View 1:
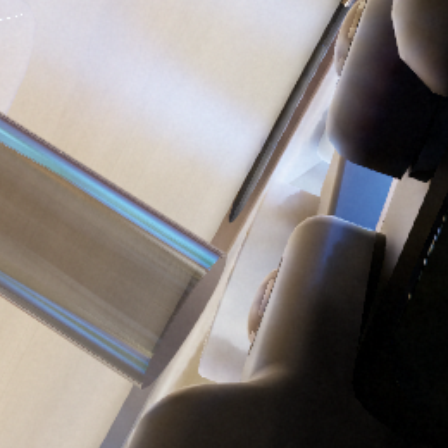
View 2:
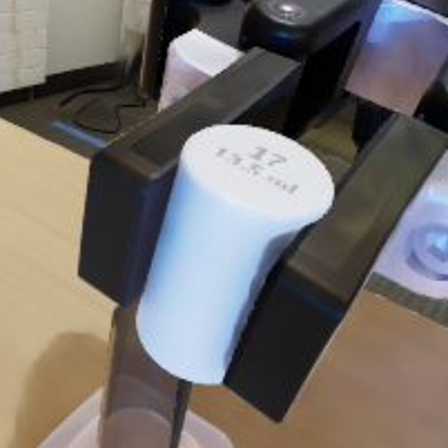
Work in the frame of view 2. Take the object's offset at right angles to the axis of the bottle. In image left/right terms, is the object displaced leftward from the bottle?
No
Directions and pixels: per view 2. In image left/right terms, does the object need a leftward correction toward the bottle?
Yes
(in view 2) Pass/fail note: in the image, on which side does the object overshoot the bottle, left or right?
Right
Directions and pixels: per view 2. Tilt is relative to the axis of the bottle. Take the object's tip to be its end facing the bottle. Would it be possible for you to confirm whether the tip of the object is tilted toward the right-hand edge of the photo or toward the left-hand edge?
It is tilted toward the left-hand edge.
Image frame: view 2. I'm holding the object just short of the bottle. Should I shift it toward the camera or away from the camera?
I should shift it away from the camera.
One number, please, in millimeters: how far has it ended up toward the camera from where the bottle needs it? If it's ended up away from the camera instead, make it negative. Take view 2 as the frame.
+2.4 mm
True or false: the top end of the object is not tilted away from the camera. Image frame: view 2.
True
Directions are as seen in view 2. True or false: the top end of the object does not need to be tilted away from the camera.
False
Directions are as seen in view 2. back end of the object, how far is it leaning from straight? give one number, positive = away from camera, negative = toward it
-9°
